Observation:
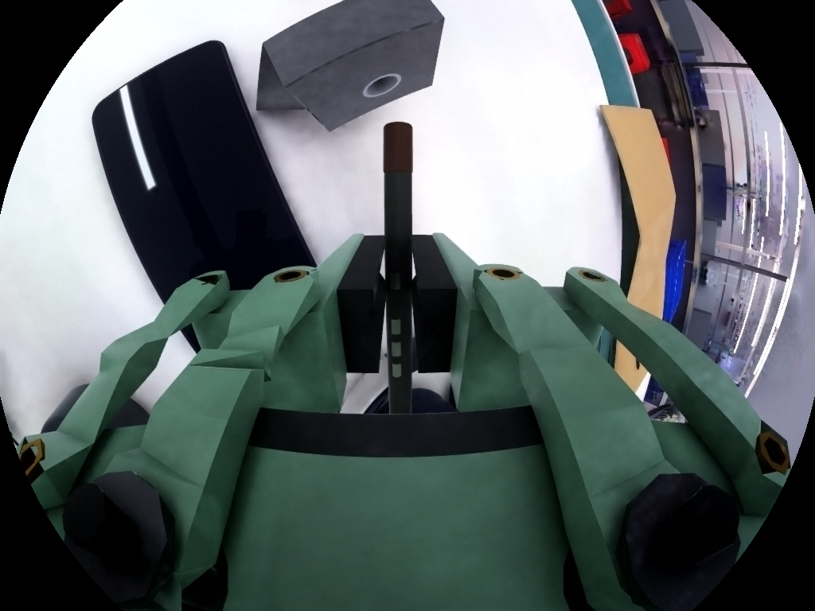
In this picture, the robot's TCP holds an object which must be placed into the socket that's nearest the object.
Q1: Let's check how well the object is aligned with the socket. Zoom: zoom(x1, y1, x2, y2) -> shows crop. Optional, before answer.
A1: zoom(310, 60, 480, 230)
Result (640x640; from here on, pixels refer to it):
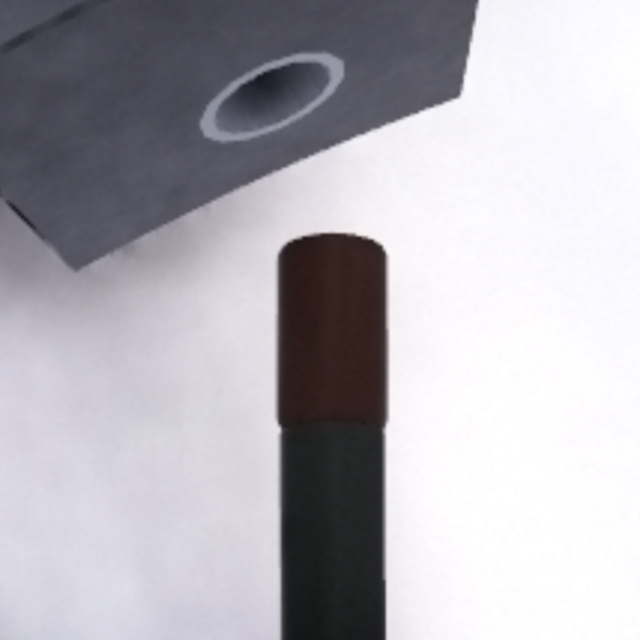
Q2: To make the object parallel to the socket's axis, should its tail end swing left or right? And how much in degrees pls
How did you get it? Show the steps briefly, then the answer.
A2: Leading end at (332, 246)
30 mm back along its center line: (332, 528)
If it were straight, that would be at (463, 500)
The difference has a component of 128.5 px left
At about 10.02 px/mm, that's 128.5 / 10.02 = 12.8 mm
Its tail end leans asin(12.8 / 30) = 25° that way, so its leading end points right
Answer: right, 25°
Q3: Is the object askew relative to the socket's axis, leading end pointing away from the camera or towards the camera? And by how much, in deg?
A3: away, 5°
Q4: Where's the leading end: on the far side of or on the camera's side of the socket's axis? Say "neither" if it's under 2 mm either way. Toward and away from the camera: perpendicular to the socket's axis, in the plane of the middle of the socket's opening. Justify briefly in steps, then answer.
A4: Leading end at (332, 246), socket at (272, 98)
Gap along the axis ≈ 19.0 mm
Pushed straight in, it lands at (253, 105)
Its miss has a component of 2.3 px towards the camera
Scale that way ≈ 3.92 px/mm
Offset = 2.3 / 3.92 = 0.6 mm
Answer: neither
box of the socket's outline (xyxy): [214, 61, 330, 133]
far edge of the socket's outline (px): (285, 120)
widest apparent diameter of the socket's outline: 127 px
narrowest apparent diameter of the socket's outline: 52 px
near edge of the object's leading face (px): (323, 227)
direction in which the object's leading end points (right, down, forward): [0.00, -0.96, -0.28]
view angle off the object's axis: 70°
